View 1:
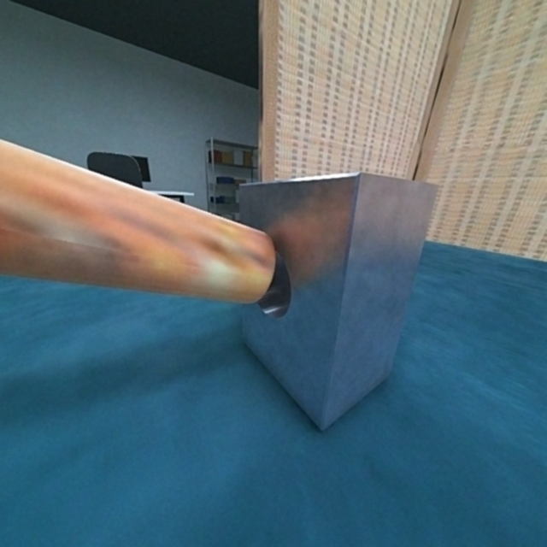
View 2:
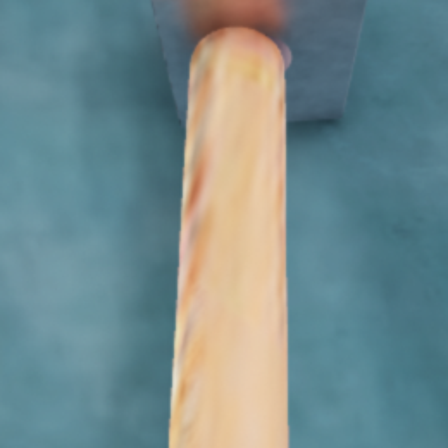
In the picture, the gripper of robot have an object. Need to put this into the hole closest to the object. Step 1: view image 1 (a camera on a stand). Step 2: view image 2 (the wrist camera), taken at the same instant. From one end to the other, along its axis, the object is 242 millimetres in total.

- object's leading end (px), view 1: (255, 268)
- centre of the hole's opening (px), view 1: (267, 282)
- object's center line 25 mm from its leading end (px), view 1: (182, 251)
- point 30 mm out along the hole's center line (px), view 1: (182, 301)
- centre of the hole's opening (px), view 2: (242, 60)
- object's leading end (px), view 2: (237, 65)
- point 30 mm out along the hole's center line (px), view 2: (248, 163)
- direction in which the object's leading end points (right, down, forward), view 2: [0.00, -0.92, 0.40]
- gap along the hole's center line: 4 mm
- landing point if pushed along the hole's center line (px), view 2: (236, 50)
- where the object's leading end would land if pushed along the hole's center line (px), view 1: (265, 266)
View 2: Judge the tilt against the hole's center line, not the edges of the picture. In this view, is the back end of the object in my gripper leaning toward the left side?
Yes
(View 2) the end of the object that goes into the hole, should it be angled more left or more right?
left
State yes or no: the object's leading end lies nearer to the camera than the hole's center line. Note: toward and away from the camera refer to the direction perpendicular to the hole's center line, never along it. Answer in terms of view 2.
yes
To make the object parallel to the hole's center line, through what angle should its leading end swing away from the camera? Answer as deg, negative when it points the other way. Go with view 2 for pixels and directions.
-20
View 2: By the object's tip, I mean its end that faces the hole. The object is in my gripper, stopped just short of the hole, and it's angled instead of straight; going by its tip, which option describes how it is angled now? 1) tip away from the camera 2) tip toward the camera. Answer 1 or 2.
1
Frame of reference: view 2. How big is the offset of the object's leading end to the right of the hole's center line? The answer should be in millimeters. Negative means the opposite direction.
-2
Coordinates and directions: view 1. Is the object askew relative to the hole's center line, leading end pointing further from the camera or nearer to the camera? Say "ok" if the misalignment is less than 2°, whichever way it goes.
further
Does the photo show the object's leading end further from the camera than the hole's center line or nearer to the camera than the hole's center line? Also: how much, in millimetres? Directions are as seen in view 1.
1 mm nearer
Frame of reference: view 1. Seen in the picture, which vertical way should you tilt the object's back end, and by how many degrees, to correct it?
Down, 20°
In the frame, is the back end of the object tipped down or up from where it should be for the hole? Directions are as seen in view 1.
up
